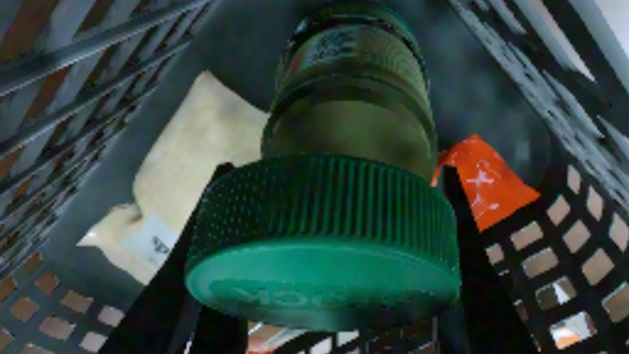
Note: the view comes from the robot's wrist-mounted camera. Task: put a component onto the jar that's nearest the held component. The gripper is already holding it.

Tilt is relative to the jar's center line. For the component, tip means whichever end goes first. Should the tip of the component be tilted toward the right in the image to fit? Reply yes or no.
yes
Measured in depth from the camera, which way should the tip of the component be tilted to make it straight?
Away from the camera
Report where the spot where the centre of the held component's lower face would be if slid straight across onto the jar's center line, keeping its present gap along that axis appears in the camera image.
(342, 246)
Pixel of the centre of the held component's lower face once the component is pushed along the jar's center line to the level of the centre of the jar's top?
(340, 159)
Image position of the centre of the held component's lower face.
(331, 227)
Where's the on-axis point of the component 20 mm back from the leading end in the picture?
(325, 300)
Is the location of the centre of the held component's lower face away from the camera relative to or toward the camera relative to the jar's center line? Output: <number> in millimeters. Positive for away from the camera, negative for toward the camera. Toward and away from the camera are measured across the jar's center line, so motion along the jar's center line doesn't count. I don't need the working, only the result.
-7.3
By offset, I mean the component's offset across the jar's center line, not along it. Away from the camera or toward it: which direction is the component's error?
Toward the camera.
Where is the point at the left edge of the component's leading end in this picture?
(205, 219)
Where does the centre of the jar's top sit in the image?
(348, 177)
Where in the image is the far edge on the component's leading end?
(326, 272)
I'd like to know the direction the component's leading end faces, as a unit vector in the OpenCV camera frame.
[0.01, -0.82, 0.57]
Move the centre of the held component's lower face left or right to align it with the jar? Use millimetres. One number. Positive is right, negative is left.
3.7
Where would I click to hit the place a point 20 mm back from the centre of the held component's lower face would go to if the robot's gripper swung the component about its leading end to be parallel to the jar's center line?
(323, 288)
